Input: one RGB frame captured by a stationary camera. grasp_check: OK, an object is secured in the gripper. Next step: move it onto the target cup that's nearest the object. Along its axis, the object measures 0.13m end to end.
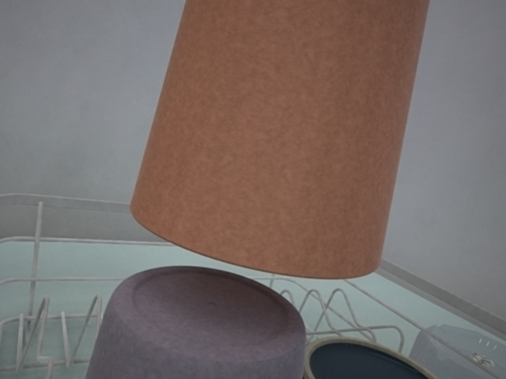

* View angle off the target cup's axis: 65°
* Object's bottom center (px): (255, 226)
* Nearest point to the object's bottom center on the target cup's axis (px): (226, 236)
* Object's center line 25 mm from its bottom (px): (271, 158)
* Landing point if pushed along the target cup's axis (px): (243, 281)
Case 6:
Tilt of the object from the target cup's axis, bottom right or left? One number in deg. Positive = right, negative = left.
0
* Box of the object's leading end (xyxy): [129, 192, 380, 280]
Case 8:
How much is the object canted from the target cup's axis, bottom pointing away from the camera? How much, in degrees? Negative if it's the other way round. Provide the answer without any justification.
1
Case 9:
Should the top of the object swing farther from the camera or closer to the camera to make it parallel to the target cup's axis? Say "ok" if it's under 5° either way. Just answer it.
ok
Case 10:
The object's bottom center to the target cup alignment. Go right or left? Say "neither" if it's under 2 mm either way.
Left
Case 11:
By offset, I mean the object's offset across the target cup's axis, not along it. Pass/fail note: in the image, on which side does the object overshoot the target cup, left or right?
Right
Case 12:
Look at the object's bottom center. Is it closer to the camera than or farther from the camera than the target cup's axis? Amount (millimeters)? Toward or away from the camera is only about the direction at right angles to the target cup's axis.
21 mm farther
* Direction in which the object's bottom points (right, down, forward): [-0.22, 0.96, 0.15]
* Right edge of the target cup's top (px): (306, 321)
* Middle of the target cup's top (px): (212, 301)
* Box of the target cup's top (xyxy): [112, 263, 305, 359]
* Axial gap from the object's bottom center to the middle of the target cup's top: 21 mm
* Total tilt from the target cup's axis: 1°
